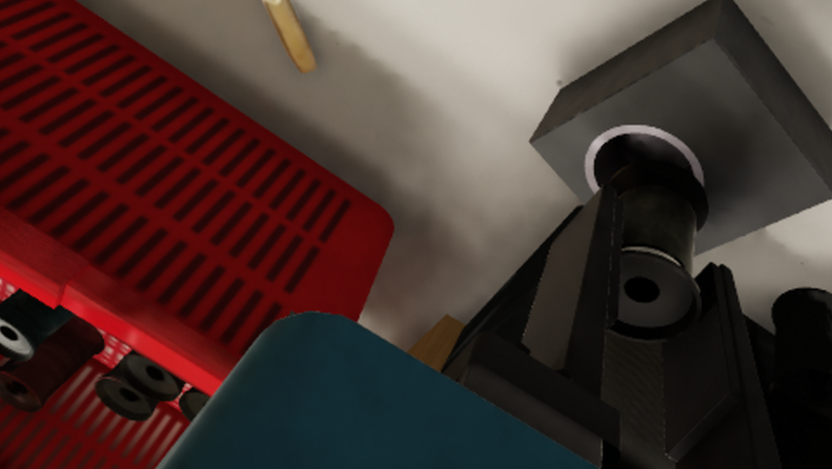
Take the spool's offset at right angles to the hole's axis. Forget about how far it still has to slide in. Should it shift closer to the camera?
Yes
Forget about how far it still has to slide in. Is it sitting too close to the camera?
No
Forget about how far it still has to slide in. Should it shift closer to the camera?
Yes
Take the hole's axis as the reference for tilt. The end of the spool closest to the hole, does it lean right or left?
It leans left.
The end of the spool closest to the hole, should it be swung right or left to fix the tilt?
It should be swung right.
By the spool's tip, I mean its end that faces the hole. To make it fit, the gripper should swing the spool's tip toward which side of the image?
Right
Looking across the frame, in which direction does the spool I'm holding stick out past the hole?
To the right.
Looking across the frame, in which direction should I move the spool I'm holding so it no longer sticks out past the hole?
To the left.
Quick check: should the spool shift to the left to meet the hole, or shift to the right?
It should shift to the left.
